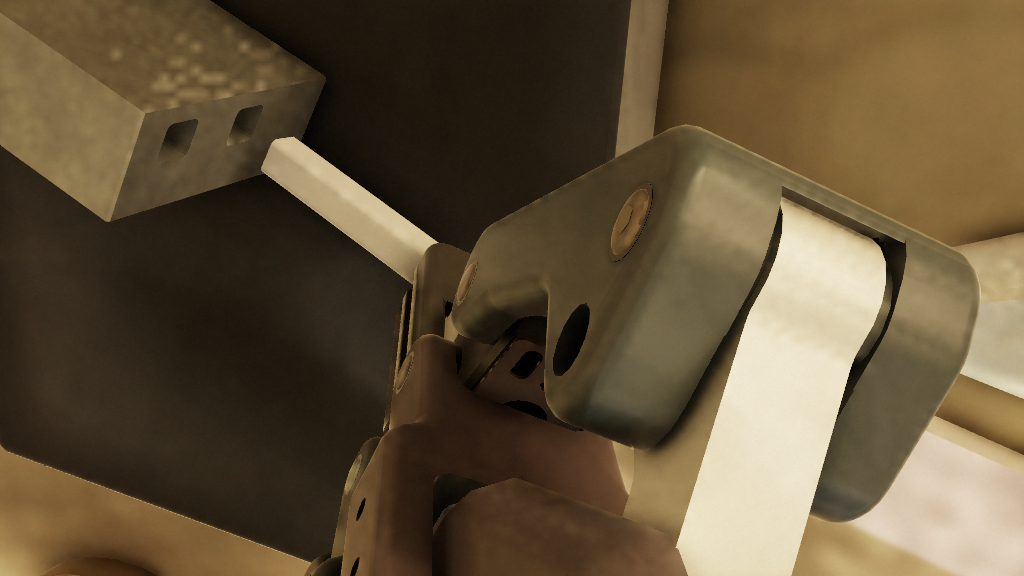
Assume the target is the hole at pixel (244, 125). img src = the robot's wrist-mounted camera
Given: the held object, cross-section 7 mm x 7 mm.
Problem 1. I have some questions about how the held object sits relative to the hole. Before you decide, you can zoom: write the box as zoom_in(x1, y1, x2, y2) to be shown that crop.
zoom_in(160, 70, 390, 300)
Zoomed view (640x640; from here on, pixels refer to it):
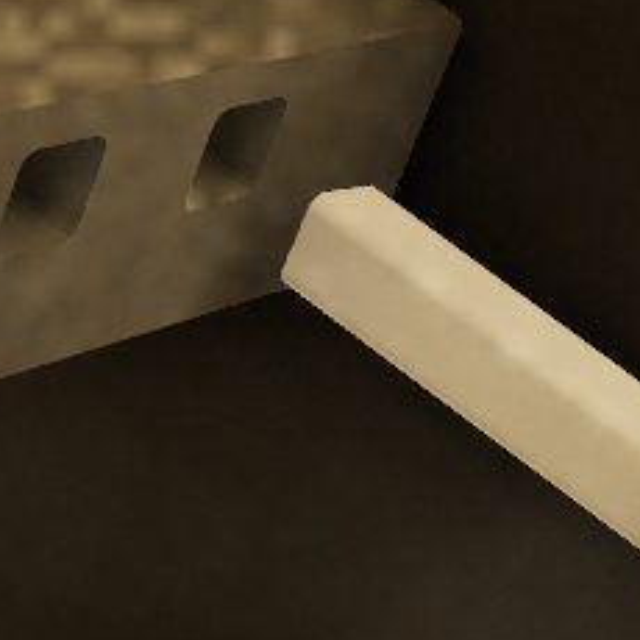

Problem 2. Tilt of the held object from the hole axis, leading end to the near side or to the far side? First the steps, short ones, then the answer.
Leading end at [329, 233]
20 mm back along its center line: [554, 401]
If it were straight, that would be at [567, 396]
The difference has a component of 7.4 px to the near side
At about 5.11 px/mm, that's 7.4 / 5.11 = 1.4 mm
Its back end leans asin(1.4 / 20) = 4° that way, so its leading end points to the far side
=> far side

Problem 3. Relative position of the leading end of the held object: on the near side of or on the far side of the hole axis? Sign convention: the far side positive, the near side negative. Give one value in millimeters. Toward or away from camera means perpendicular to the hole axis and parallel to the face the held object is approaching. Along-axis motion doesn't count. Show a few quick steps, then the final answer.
Leading end at [329, 233], hole at [236, 153]
Gap along the axis ≈ 5.5 mm
Pushed straight in, it lands at [265, 190]
Its miss has a component of 44.8 px to the far side
Scale that way ≈ 7.05 px/mm
Offset = 44.8 / 7.05 = 6.4 mm
=> 6.4

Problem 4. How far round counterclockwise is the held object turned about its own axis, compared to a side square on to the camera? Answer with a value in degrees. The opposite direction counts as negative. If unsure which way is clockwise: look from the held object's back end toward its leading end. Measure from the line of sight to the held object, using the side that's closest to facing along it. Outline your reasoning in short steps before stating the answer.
Across its leading end, its midline runs from [310, 278] to [347, 189]
Square to the camera, that would run from [297, 276] to [360, 191]
So it's rolled about 27° counterclockwise
=> 27

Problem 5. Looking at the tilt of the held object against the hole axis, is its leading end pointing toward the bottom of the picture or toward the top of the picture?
up

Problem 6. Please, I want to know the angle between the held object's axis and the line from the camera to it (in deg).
61°

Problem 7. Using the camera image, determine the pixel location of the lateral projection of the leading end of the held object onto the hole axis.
[301, 198]

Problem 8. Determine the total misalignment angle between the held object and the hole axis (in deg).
5°
